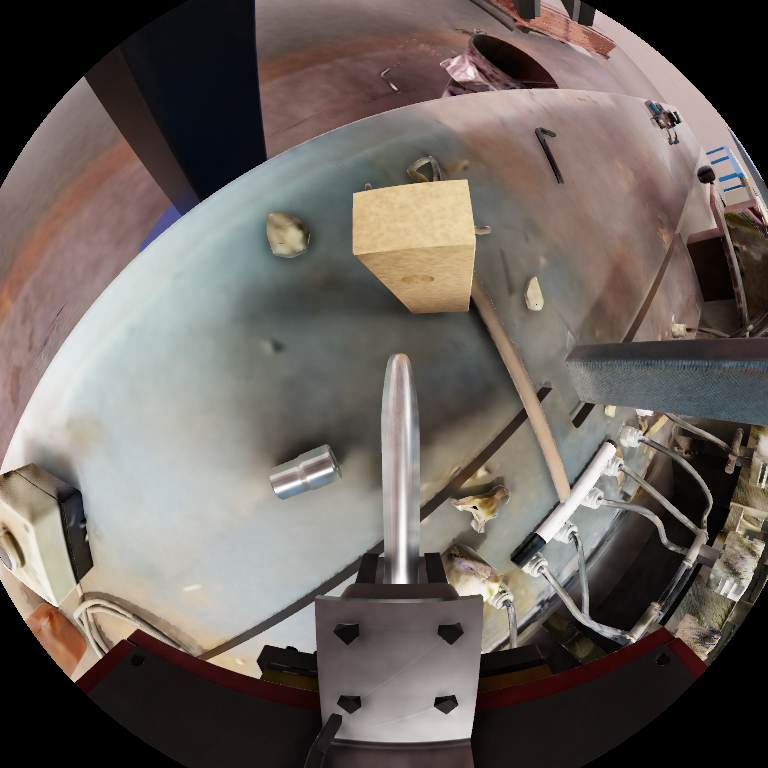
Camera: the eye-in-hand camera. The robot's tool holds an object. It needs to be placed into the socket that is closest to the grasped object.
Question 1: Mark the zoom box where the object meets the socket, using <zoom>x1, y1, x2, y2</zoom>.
<zoom>280, 230, 530, 480</zoom>
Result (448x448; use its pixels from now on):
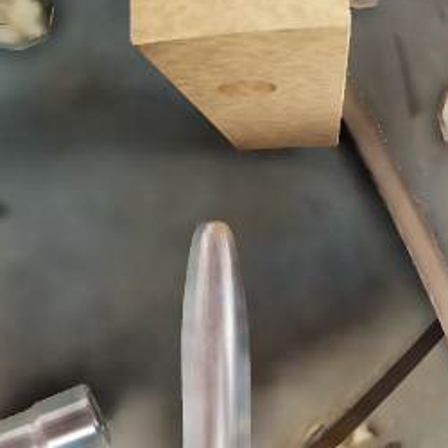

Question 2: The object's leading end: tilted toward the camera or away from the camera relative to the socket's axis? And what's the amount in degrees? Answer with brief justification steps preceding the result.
Leading end at (212, 222)
30 mm back along its center line: (214, 363)
If it were straight, that would be at (215, 361)
The difference has a component of 3.1 px toward the camera
At about 1.03 px/mm, that's 3.1 / 1.03 = 3.0 mm
Its rear end leans asin(3.0 / 30) = 6° that way, so its leading end points away from the camera
Answer: away, 6°

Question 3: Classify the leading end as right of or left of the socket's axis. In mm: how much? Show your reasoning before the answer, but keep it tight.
Leading end at (212, 222), socket at (246, 89)
Gap along the axis ≈ 28.6 mm
Pushed straight in, it lands at (208, 93)
Its miss has a component of 38.0 px left
Scale that way ≈ 4.63 px/mm
Offset = 38.0 / 4.63 = 8.2 mm
Answer: left, 8.2 mm

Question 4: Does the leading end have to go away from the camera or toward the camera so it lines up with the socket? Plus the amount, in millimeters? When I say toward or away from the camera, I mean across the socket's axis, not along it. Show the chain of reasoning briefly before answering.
Leading end at (212, 222), socket at (246, 89)
Gap along the axis ≈ 28.6 mm
Pushed straight in, it lands at (208, 93)
Its miss has a component of 3.0 px away from the camera
Scale that way ≈ 1.29 px/mm
Offset = 3.0 / 1.29 = 2.3 mm
Answer: toward, 2.3 mm

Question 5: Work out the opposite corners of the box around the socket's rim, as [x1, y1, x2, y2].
[216, 80, 276, 97]

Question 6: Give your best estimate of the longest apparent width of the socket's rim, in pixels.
60 px

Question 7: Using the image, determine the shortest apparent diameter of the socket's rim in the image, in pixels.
17 px

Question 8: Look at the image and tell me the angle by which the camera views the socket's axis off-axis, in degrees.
73°

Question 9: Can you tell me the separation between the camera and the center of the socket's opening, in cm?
11.6 cm

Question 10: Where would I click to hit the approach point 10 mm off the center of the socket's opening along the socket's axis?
(248, 133)

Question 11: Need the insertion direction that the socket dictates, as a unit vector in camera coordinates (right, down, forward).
[-0.03, -1.00, -0.06]

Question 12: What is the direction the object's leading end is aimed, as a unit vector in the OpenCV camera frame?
[-0.01, -1.00, 0.04]

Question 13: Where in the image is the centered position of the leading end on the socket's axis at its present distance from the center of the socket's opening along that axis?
(251, 221)
